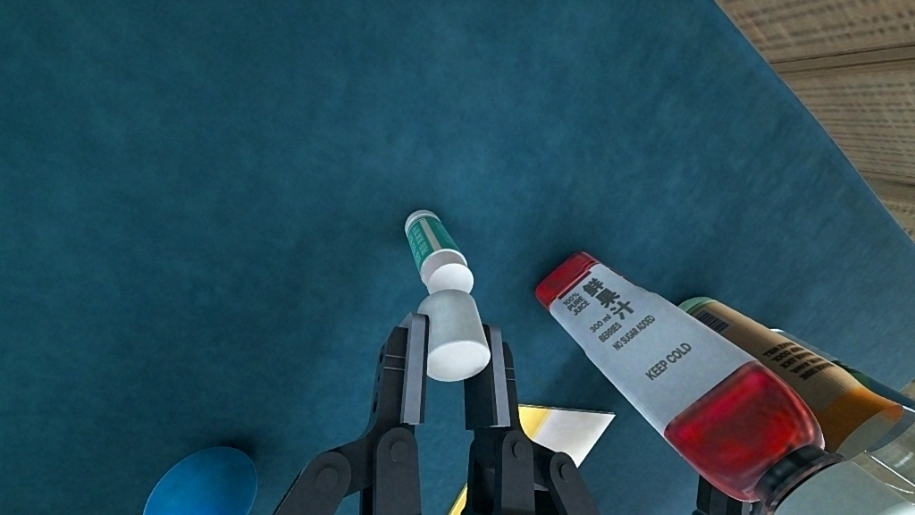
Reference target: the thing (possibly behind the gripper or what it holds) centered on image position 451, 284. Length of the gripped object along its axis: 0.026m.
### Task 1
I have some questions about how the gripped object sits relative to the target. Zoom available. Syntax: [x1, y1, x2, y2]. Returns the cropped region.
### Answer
[390, 210, 550, 370]
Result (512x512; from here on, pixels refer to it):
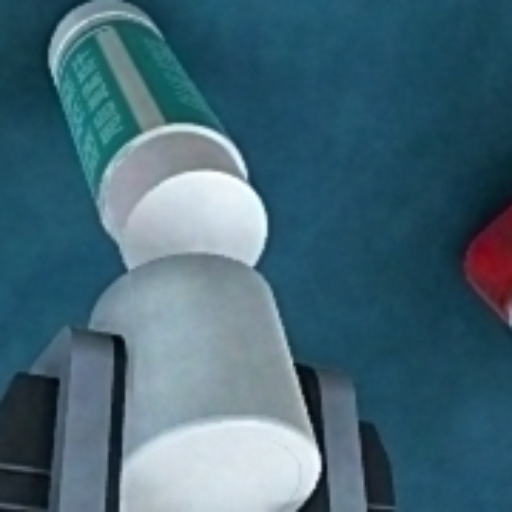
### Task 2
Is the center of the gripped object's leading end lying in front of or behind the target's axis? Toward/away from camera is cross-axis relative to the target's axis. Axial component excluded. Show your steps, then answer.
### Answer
Leading end at (182, 320), target at (196, 238)
Gap along the axis ≈ 14.3 mm
Pushed straight on, it lands at (160, 265)
Its miss has a component of 10.0 px away from the viewer
Scale that way ≈ 5.76 px/mm
Offset = 10.0 / 5.76 = 1.7 mm
Final answer: behind
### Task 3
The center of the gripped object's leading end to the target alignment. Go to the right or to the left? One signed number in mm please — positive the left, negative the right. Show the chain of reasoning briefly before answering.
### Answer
Leading end at (182, 320), target at (196, 238)
Gap along the axis ≈ 14.3 mm
Pushed straight on, it lands at (160, 265)
Its miss has a component of 43.4 px to the left
Scale that way ≈ 6.83 px/mm
Offset = 43.4 / 6.83 = 6.4 mm
Final answer: -6.4
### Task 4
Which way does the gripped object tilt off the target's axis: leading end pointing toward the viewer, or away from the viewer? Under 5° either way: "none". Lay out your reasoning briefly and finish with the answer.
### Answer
Leading end at (182, 320)
20 mm back along its center line: (207, 446)
If it were straight, that would be at (221, 415)
The difference has a component of 25.1 px away from the viewer
At about 6.46 px/mm, that's 25.1 / 6.46 = 3.9 mm
Its rear end leans asin(3.9 / 20) = 11° that way, so its leading end points toward the viewer
Final answer: toward
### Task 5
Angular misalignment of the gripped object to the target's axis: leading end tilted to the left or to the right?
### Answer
right
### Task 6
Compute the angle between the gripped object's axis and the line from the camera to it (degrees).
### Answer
49
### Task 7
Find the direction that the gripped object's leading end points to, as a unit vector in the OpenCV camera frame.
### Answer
[-0.17, -0.62, 0.77]
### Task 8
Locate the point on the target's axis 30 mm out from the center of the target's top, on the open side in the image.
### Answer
(255, 359)
